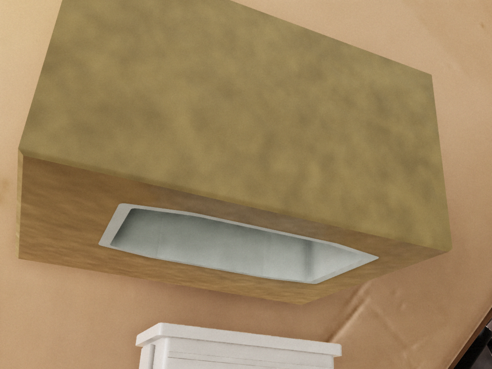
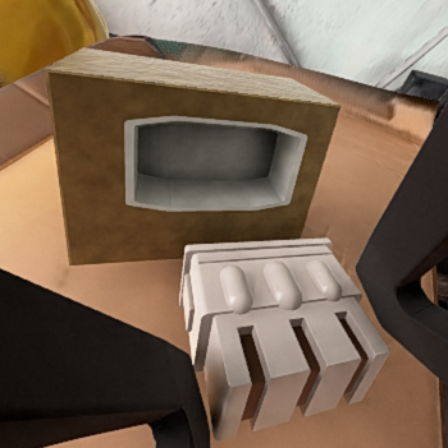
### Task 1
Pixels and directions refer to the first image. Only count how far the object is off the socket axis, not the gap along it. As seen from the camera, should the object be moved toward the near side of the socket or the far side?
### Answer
near
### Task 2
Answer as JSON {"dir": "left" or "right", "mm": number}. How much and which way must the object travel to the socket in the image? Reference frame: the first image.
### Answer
{"dir": "left", "mm": 1.7}
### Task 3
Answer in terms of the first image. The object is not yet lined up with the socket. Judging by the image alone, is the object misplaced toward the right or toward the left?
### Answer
Toward the right
